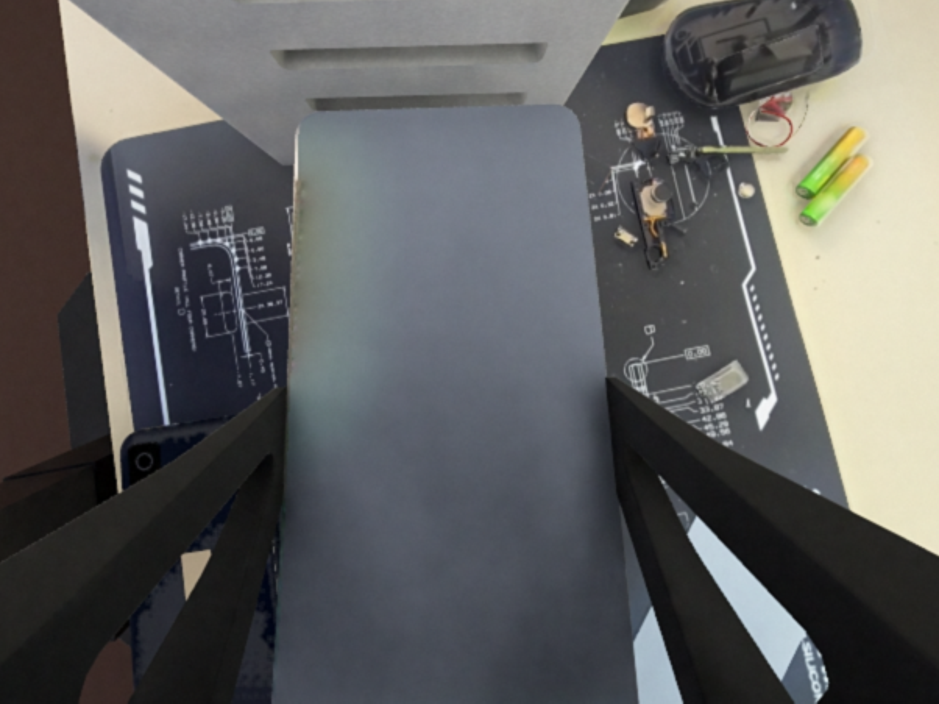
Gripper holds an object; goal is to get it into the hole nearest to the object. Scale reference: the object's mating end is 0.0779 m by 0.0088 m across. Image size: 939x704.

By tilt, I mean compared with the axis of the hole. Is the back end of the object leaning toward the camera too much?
Yes
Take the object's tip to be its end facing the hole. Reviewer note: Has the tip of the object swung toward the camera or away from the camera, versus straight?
The tip has swung 7° away from the camera.
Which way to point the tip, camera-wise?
Toward the camera.
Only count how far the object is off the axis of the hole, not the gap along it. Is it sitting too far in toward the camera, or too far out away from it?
Too far in toward the camera
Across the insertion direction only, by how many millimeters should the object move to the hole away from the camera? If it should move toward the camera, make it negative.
+4.4 mm
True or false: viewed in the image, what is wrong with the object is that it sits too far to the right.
True
